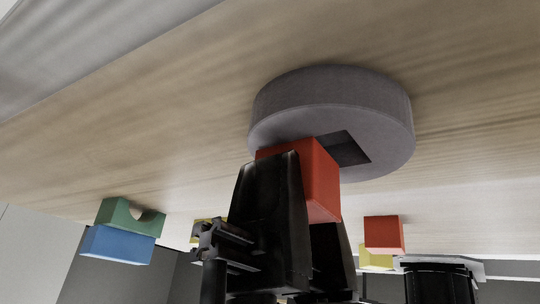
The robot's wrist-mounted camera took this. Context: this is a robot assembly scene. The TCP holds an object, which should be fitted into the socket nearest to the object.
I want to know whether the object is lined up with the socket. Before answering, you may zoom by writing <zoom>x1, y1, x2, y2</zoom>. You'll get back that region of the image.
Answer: <zoom>160, 30, 400, 270</zoom>
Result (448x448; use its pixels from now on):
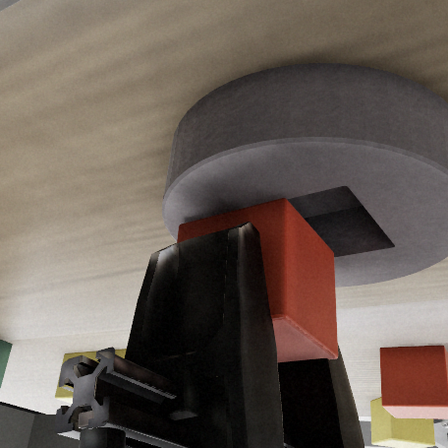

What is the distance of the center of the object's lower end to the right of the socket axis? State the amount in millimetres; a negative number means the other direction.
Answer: -12.8

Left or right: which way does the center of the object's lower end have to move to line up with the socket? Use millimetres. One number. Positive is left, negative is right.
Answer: -12.8

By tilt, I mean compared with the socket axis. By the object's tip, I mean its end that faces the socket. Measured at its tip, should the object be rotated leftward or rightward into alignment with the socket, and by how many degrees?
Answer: Rightward, 2°

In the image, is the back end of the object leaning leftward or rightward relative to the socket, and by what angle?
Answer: Rightward, 2°

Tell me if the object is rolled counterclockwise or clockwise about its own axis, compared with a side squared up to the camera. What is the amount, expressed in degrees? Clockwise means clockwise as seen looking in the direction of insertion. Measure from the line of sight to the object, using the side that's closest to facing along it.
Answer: 29° counterclockwise

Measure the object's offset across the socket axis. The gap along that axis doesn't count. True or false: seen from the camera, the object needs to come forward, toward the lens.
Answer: True

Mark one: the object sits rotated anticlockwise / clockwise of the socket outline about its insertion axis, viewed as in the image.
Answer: clockwise

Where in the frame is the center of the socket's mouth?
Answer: (311, 231)

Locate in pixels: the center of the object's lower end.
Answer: (258, 237)

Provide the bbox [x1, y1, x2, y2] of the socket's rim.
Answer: [222, 185, 396, 265]

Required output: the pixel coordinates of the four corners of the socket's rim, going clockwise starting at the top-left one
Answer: (222, 214), (346, 185), (396, 247), (284, 265)

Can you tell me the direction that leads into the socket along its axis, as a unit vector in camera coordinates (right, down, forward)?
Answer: [0.11, -0.88, 0.46]

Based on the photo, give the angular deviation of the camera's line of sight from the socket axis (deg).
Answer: 62

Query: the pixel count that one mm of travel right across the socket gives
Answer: 4.2

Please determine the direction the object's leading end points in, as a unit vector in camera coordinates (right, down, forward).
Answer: [0.07, -0.87, 0.49]

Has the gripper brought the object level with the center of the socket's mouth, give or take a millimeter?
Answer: Yes

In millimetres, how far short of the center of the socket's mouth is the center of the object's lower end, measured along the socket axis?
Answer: 0.7 mm

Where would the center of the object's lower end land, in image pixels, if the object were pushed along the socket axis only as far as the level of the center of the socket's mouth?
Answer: (258, 235)

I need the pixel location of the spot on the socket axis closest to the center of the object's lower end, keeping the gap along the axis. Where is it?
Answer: (311, 233)
